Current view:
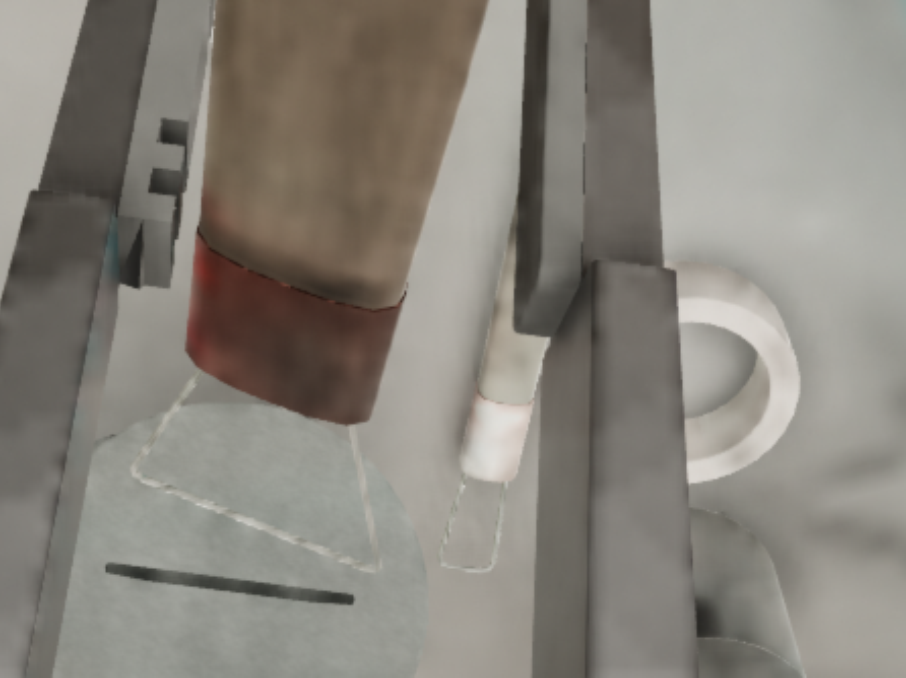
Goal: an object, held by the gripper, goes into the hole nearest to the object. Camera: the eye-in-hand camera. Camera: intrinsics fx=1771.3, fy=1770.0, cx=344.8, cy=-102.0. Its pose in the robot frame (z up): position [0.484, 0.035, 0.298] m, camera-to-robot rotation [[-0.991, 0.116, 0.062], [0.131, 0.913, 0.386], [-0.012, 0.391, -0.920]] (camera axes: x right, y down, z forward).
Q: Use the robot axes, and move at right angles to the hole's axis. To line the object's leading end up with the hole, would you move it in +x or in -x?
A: +x
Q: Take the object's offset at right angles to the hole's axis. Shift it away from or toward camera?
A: Away
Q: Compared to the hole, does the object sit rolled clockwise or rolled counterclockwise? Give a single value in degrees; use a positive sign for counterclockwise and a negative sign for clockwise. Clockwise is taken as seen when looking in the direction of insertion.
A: -15
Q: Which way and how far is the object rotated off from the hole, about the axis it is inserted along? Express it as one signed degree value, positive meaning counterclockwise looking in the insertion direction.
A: -15°
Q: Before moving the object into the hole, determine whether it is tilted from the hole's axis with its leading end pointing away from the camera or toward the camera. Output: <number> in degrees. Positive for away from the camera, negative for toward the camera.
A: +1
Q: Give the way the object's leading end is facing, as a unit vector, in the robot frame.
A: [0.24, 0.89, -0.40]
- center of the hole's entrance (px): [230, 584]
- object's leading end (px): [253, 524]
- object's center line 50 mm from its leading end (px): [283, 366]
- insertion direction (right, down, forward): [-0.12, 0.69, 0.72]
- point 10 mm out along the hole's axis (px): [234, 560]
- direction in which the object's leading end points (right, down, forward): [-0.12, 0.68, 0.72]
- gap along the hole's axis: 34.0 mm
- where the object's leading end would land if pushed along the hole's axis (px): [236, 611]
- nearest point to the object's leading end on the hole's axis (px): [246, 496]
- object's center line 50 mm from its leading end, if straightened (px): [283, 363]
